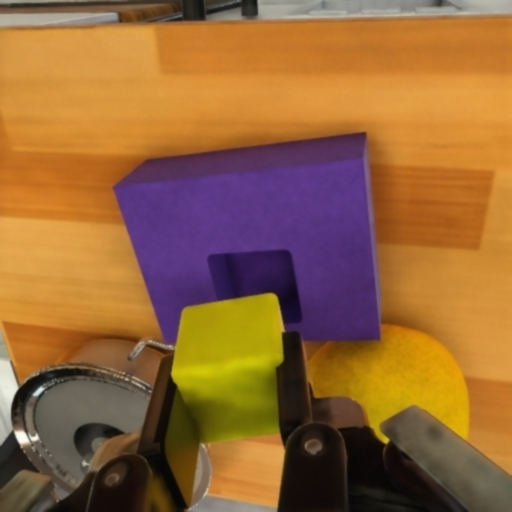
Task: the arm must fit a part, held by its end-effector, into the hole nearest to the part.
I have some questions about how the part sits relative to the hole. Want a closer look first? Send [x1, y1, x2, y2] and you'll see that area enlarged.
[100, 180, 380, 460]
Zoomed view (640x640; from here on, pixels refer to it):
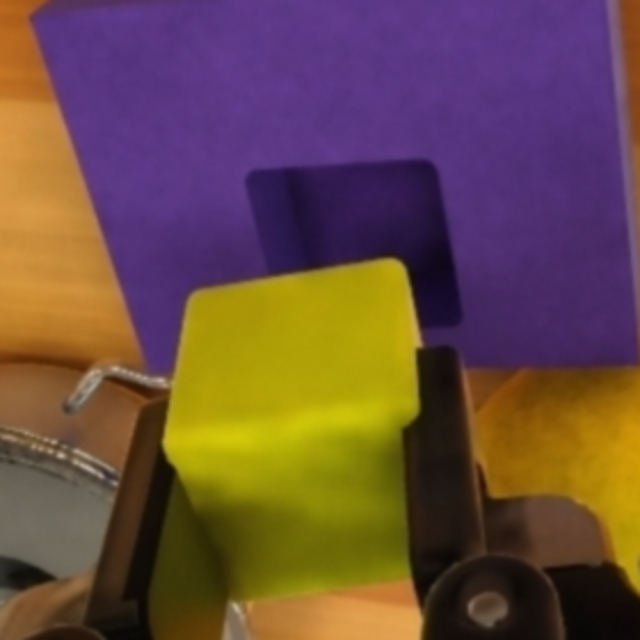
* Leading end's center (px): (316, 351)
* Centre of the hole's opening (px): (354, 250)
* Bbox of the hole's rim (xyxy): [241, 157, 465, 331]
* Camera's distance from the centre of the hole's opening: 18.0 cm
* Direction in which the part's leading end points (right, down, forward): [-0.02, -0.52, 0.85]
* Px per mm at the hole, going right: 6.4
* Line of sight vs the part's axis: 40.3 degrees
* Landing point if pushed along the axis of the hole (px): (355, 252)
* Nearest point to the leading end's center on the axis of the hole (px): (315, 348)
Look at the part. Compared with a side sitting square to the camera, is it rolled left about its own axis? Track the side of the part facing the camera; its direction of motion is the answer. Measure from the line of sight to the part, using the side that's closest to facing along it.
Yes
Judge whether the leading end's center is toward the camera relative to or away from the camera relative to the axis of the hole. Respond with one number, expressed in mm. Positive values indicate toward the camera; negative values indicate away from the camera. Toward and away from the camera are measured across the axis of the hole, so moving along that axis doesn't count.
-0.4
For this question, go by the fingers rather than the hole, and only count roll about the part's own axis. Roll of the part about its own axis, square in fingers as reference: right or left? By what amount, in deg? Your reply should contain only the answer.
2.2 degrees right
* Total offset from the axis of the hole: 0.5 mm
